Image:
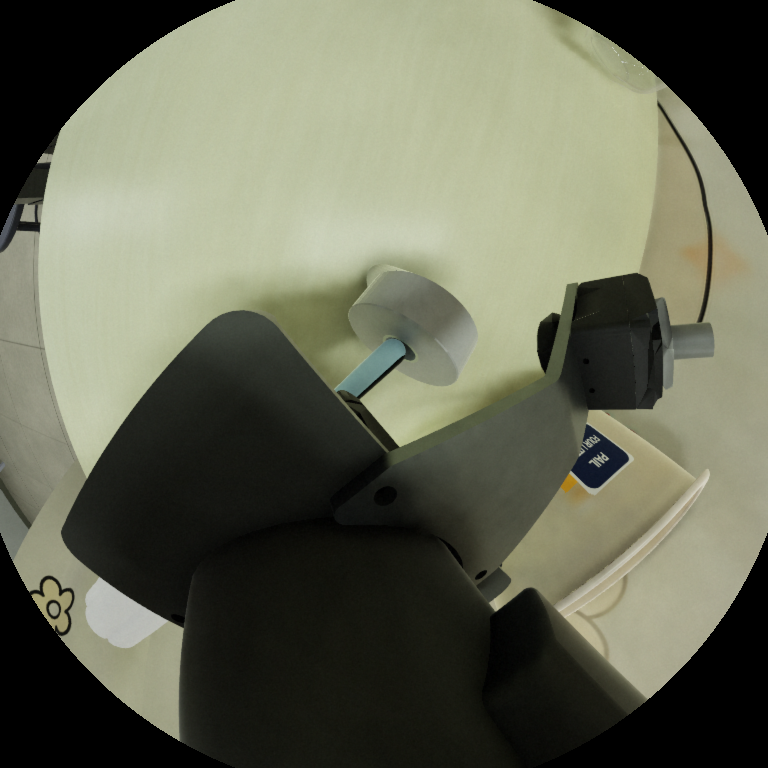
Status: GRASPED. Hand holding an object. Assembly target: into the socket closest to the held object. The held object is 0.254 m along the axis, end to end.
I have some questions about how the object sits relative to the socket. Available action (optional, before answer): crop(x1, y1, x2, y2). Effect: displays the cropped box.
crop(320, 300, 450, 430)
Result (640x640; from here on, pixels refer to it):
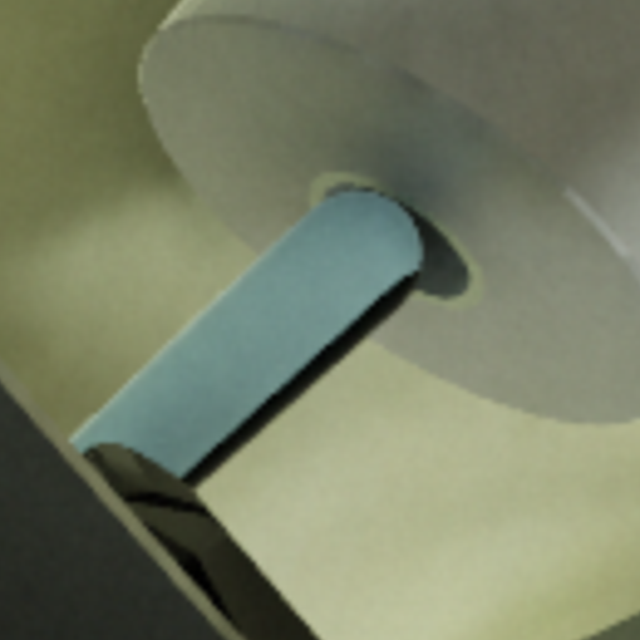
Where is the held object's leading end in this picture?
(401, 216)
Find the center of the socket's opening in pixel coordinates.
(395, 242)
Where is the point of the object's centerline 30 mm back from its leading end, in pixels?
(183, 407)
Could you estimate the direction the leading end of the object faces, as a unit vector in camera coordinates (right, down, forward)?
[0.71, -0.65, 0.27]
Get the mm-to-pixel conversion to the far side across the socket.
3.4
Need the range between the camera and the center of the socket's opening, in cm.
15.2 cm
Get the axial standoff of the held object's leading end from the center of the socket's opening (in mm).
1.1 mm
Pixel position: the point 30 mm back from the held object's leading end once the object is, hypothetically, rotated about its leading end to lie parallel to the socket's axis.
(236, 456)
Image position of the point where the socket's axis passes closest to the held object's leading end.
(389, 250)
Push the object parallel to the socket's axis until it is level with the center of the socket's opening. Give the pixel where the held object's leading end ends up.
(406, 208)
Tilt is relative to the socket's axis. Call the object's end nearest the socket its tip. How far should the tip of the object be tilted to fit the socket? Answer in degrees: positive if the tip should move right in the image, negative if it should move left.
-13°
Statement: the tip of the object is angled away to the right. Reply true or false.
true
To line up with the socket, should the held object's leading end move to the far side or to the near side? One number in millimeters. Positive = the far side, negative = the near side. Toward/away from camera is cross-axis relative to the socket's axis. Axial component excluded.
+9.7
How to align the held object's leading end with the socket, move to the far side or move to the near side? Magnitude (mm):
far side, 9.7 mm
